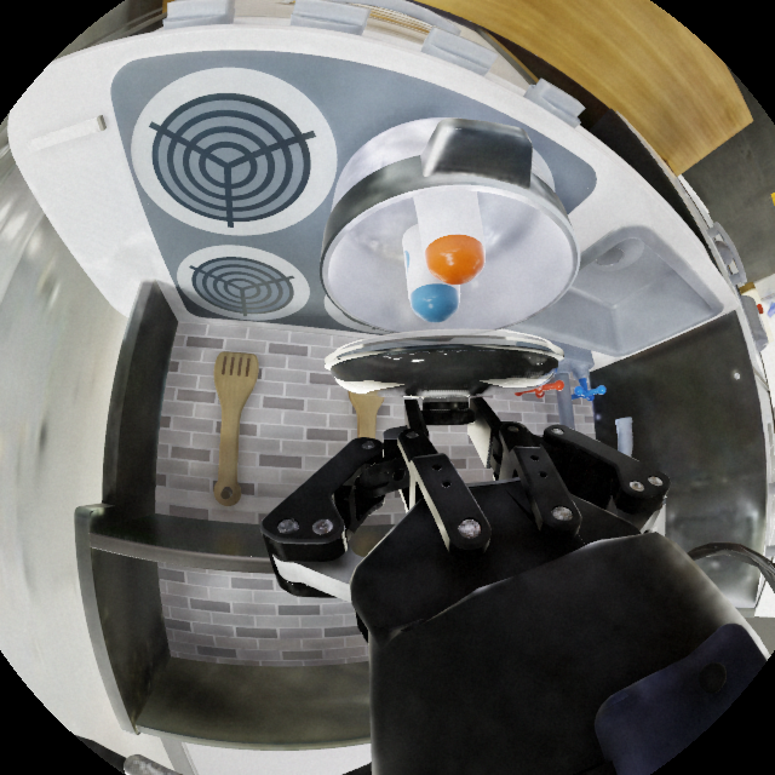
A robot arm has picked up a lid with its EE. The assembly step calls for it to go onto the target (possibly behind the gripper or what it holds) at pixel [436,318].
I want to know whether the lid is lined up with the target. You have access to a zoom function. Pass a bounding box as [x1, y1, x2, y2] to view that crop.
[230, 180, 570, 520]
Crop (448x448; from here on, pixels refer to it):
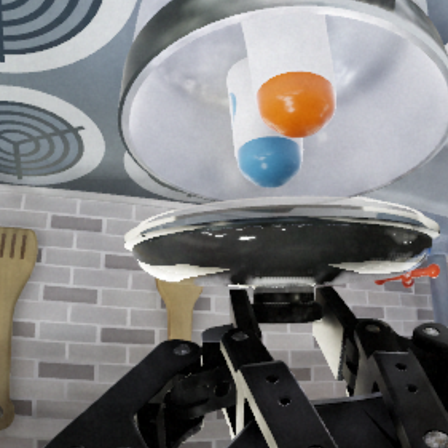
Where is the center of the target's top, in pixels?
(271, 182)
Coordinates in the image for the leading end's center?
(281, 232)
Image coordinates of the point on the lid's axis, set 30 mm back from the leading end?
(283, 309)
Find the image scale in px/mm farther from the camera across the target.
1.1
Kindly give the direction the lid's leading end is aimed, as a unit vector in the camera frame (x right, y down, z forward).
[-0.01, -1.00, 0.08]
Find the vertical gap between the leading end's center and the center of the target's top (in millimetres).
23.3 mm
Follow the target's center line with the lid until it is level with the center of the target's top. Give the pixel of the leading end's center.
(277, 179)
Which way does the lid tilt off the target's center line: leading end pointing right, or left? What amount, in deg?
right, 1°
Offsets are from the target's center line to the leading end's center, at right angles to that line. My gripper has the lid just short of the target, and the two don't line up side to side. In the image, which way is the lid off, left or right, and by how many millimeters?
Right, 2.9 mm
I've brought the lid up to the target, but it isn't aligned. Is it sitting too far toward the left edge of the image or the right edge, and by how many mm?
The right edge, 2.9 mm
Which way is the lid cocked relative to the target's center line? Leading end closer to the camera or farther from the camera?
closer
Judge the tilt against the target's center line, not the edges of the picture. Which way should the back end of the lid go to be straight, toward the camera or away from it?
Toward the camera, by 11°.
